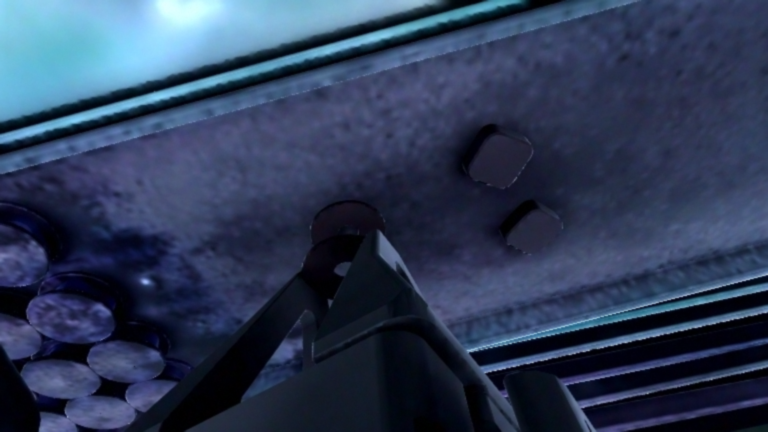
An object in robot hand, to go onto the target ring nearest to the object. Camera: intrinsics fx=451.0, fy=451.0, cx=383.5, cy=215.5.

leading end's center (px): [345, 267]
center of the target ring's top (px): [348, 234]
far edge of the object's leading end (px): [349, 296]
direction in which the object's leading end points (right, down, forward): [-0.13, -0.61, 0.78]
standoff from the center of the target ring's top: 23 mm
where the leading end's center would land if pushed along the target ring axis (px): [341, 224]

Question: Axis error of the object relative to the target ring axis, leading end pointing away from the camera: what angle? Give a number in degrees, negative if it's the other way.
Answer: 0

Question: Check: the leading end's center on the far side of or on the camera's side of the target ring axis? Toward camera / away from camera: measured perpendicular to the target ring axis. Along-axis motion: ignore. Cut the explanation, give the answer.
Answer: camera's side

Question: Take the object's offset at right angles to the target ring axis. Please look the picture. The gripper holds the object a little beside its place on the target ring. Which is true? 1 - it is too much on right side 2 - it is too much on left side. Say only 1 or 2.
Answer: 2

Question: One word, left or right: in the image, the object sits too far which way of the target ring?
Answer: left

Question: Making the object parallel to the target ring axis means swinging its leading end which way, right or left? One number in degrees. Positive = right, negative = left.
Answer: 0
